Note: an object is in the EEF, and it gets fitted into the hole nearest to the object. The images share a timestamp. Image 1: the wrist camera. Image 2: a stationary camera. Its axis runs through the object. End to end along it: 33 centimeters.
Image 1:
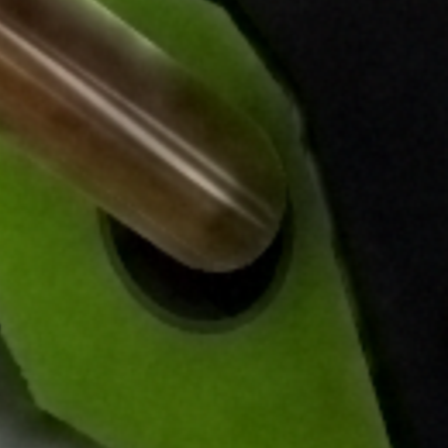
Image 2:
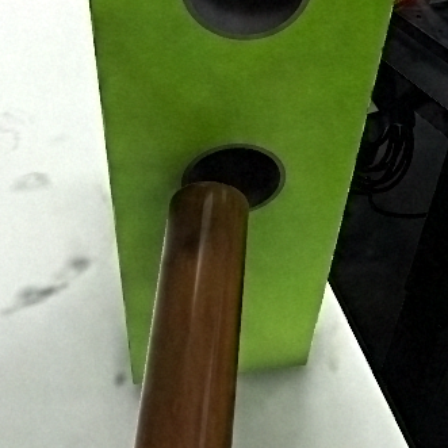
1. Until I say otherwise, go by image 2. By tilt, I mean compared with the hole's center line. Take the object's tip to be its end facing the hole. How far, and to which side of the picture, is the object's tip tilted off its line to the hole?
7° to the right

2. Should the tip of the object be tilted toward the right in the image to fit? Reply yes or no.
no

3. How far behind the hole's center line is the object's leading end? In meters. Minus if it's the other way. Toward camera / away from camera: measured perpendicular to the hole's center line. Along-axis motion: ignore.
-0.001

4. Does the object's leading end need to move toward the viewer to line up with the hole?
No

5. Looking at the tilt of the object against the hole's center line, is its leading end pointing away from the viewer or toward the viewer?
Toward

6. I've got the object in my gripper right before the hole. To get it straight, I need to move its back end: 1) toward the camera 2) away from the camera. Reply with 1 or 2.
1
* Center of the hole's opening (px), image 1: (193, 213)
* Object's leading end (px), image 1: (219, 191)
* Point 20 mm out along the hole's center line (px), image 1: (120, 206)
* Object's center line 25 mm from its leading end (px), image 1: (128, 125)
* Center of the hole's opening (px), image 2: (234, 181)
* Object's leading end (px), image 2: (210, 196)
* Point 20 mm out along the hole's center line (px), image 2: (239, 263)
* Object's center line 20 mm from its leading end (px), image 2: (200, 293)
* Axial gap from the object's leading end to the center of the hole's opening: 0.004 m
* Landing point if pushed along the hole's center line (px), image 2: (210, 179)
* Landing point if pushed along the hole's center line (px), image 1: (234, 193)

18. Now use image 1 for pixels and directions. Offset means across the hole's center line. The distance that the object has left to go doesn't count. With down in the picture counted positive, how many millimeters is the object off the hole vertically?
-2 mm
